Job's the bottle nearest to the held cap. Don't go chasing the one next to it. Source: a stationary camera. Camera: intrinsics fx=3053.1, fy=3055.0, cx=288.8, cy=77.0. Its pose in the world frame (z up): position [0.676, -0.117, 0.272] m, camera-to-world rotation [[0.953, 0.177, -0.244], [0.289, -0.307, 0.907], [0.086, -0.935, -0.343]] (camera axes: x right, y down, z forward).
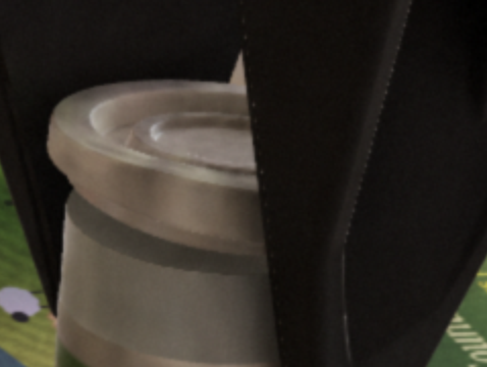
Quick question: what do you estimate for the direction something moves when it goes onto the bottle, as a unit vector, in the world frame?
[0.00, 0.00, -1.00]
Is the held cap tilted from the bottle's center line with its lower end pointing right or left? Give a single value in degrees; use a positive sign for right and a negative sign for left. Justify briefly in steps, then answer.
Lower end at [226, 195]
10 mm back along its center line: [239, 98]
If it were straight, that would be at [234, 97]
The difference has a component of 5.3 px right
At about 10.61 px/mm, that's 5.3 / 10.61 = 0.5 mm
Its upper end leans asin(0.5 / 10) = 3° that way, so its lower end points left
Answer: -3
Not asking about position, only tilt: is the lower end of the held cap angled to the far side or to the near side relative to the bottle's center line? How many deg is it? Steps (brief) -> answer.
If it were straight, the held cap would be seen about 68° from end-on
It's seen about 68° from end-on
Its upper end leans 68 - 68 = 0°
Answer: 0°
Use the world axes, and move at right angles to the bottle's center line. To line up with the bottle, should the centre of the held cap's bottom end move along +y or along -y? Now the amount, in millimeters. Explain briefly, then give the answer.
Move right ≈ -1.1 mm, along [0.96, 0.28, 0.00]
Move to the far side ≈ -1.9 mm, along [-0.28, 0.96, 0.00]
y: -1.1 × 0.28 + -1.9 × 0.96 = -2.1 mm
Answer: -y, 2.1 mm
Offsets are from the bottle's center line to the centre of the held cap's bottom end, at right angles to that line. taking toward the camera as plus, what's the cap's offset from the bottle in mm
-1.9 mm
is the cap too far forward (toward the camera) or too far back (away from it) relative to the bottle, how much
too far back, 1.9 mm
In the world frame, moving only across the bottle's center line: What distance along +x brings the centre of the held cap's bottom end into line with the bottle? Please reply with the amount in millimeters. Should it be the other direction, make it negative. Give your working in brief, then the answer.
Move right ≈ -1.1 mm, along [0.96, 0.28, 0.00]
Move to the far side ≈ -1.9 mm, along [-0.28, 0.96, 0.00]
x: -1.1 × 0.96 + -1.9 × -0.28 = -0.5 mm
Answer: -0.5
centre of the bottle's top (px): [213, 212]
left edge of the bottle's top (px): [65, 200]
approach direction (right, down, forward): [-0.09, 0.94, 0.34]
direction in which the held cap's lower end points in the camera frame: [-0.14, 0.93, 0.33]
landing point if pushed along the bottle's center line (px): [225, 206]
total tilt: 3°
